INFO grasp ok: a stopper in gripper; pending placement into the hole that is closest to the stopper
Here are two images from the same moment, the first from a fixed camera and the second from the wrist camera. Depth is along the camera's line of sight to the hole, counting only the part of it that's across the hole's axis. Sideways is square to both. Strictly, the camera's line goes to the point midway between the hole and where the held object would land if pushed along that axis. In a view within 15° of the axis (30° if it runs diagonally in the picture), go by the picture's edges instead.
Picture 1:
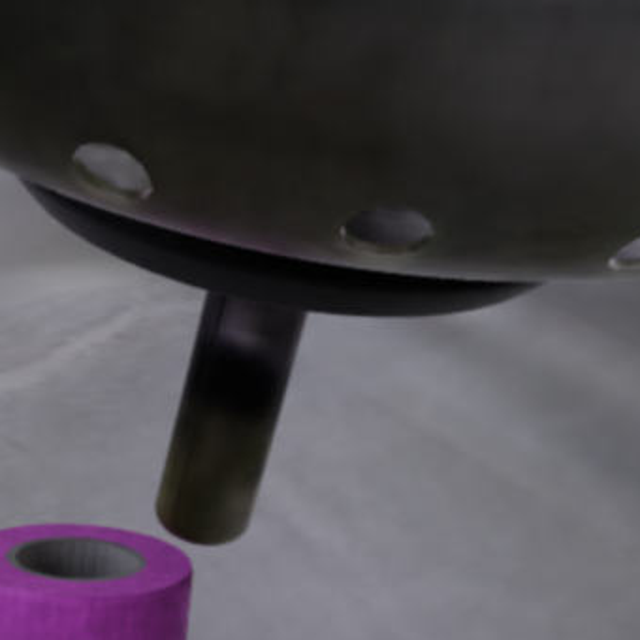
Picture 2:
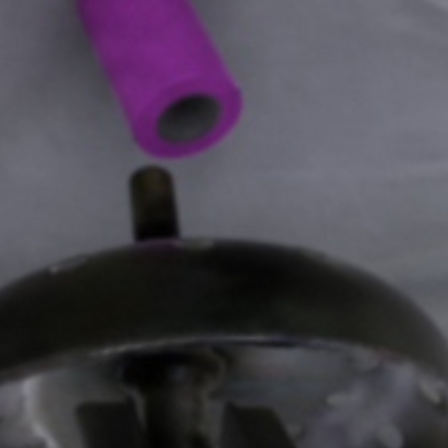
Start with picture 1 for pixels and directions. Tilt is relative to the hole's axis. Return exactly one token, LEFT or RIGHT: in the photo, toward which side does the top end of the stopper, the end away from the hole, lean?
RIGHT

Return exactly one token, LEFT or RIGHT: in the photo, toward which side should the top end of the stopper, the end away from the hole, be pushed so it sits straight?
LEFT

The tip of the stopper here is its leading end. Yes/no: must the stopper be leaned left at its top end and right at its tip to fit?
yes

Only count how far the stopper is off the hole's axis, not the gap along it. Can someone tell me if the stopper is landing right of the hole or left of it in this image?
It's landing right of it.

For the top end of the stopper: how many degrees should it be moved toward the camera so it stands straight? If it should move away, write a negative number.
-12°

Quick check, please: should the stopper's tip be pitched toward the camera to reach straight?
Yes

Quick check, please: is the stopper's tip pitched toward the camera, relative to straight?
No

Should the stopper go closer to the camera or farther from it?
Farther

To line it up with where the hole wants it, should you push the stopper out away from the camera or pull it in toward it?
Push out

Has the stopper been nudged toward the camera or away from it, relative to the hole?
Toward it
